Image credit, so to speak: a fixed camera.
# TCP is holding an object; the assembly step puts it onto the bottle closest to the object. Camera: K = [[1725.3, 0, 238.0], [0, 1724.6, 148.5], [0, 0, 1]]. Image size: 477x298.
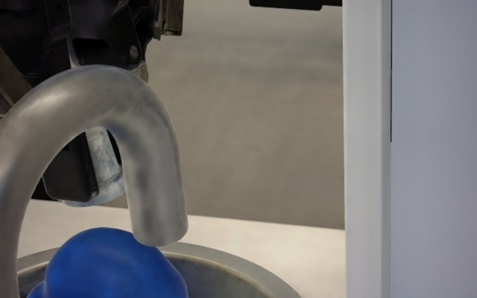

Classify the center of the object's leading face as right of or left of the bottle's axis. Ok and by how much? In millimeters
left, 1.5 mm

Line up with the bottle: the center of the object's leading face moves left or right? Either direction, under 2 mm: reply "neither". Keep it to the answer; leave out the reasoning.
neither

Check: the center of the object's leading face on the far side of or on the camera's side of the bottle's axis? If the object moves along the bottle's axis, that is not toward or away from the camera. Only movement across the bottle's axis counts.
far side

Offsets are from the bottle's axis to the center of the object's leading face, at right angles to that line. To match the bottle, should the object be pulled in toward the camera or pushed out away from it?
Pulled in

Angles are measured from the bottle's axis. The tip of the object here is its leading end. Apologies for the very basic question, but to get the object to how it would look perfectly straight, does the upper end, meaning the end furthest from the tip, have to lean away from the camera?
No

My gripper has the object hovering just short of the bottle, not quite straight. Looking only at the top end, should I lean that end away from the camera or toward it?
Toward the camera.

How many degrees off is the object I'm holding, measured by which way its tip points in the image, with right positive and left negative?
9.2°

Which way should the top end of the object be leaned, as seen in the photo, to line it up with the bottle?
Right
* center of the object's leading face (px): (95, 193)
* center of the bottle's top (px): (103, 235)
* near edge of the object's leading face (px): (95, 205)
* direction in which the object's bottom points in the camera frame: [0.21, 0.91, 0.35]
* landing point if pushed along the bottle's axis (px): (99, 232)
